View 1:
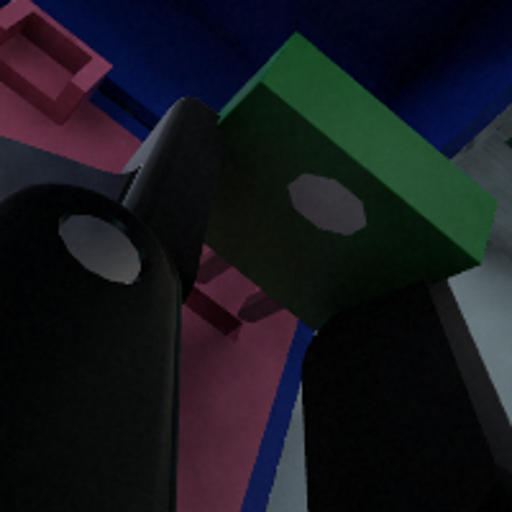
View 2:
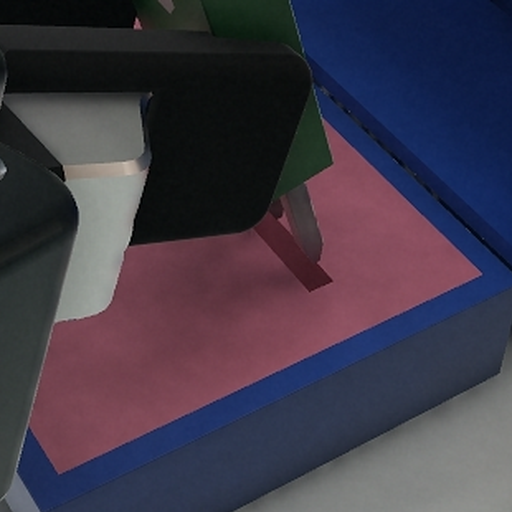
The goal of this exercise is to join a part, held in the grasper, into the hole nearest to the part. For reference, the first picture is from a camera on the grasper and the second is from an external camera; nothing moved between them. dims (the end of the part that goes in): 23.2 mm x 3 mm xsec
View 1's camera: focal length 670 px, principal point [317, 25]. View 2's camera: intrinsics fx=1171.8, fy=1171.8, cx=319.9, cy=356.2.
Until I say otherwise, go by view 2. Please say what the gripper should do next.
Swing the part's back end 13.6 deg to the right and 7.8 deg further from the camera, pivoting on its leading end. Move the part 1 mm to the left. Then slide it straight in.
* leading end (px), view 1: [192, 277]
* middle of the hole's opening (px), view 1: [180, 288]
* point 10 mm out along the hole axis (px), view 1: [213, 258]
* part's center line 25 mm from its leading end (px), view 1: [263, 229]
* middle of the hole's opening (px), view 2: [273, 233]
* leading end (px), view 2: [278, 216]
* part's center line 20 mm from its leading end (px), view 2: [242, 115]
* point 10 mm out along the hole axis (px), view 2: [274, 179]
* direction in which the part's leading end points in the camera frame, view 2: [0.19, 0.53, 0.82]
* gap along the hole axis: 3 mm
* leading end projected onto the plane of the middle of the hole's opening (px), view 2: [277, 232]
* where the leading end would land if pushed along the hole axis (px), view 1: [182, 286]

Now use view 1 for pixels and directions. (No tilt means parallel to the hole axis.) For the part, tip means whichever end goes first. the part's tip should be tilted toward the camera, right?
yes

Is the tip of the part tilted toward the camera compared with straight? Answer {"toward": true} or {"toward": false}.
{"toward": false}
